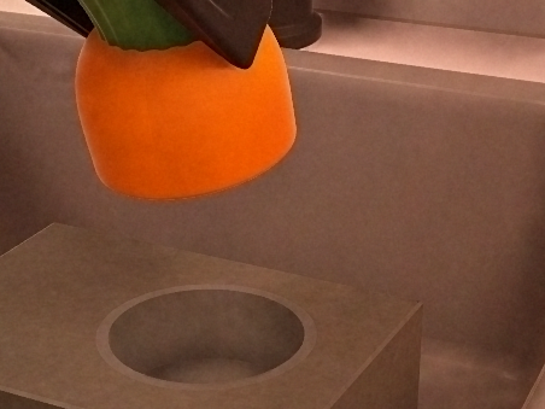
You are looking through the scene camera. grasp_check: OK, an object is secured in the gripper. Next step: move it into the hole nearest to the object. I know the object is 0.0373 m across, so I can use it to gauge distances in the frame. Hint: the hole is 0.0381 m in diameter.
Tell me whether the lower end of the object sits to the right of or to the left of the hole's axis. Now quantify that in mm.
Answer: 1 mm left
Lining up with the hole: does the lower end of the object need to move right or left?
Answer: right
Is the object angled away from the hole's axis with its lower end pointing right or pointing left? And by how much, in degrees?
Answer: 10° right
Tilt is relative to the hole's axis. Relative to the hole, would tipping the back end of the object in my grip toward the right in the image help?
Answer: Yes
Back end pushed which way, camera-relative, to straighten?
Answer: Away from the camera.
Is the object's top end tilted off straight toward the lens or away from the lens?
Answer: Toward the lens, 7 degrees.
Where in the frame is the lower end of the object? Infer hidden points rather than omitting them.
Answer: [195, 147]
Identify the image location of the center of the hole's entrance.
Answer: [205, 333]
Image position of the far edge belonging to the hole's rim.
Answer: [204, 289]
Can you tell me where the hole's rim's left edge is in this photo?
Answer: [106, 336]
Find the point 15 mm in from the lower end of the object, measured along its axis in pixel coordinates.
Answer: [178, 71]
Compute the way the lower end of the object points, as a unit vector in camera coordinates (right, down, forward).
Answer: [0.16, 0.79, 0.59]
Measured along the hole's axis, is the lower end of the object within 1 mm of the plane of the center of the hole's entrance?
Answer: no
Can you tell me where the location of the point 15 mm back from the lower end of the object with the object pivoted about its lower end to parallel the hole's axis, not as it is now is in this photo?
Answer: [192, 66]
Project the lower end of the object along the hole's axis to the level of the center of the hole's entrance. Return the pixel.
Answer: [201, 332]
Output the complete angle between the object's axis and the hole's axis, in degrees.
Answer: 12
